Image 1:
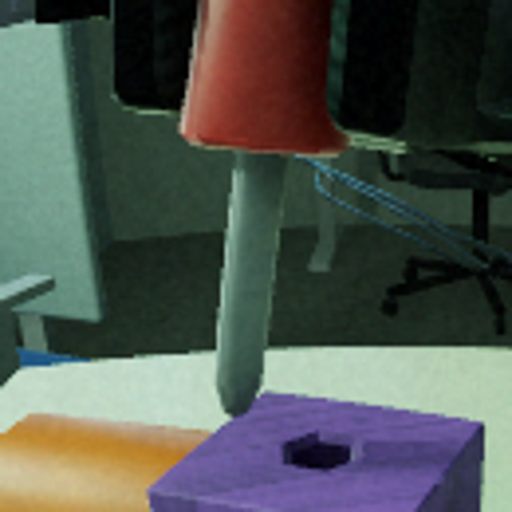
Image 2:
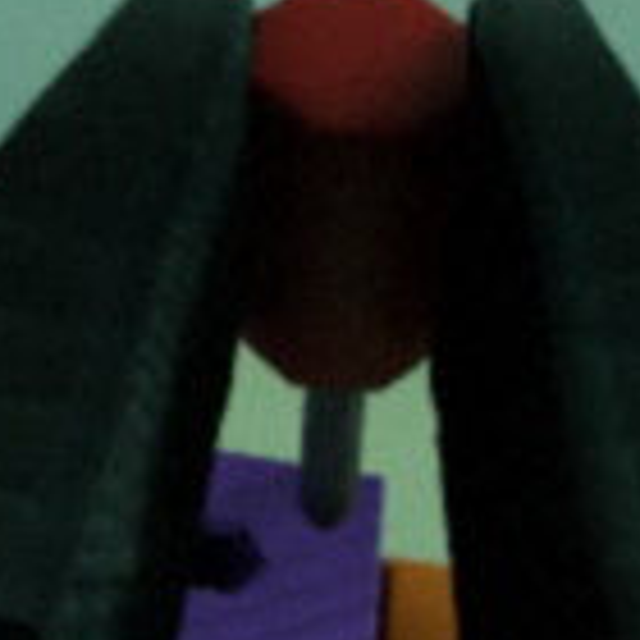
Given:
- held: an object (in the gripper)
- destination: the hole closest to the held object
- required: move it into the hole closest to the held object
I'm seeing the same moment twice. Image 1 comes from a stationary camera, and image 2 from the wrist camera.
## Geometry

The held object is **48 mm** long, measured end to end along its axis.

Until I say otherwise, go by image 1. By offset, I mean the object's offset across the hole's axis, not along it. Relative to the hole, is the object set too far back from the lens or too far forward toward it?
Too far back from the lens, 2.1 mm.

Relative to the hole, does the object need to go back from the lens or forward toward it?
Forward toward the lens, 2.1 mm.

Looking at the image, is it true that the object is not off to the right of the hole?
Yes

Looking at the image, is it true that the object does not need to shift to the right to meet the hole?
No

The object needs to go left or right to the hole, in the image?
Right

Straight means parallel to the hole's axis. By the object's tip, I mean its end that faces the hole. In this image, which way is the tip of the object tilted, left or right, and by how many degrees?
Left, 10 degrees

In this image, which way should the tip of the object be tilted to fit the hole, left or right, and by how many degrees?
Right, 10 degrees

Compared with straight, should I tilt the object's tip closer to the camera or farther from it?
Farther from the camera.

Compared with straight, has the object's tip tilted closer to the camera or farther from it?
Closer to the camera.

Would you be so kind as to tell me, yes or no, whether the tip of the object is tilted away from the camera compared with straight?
No
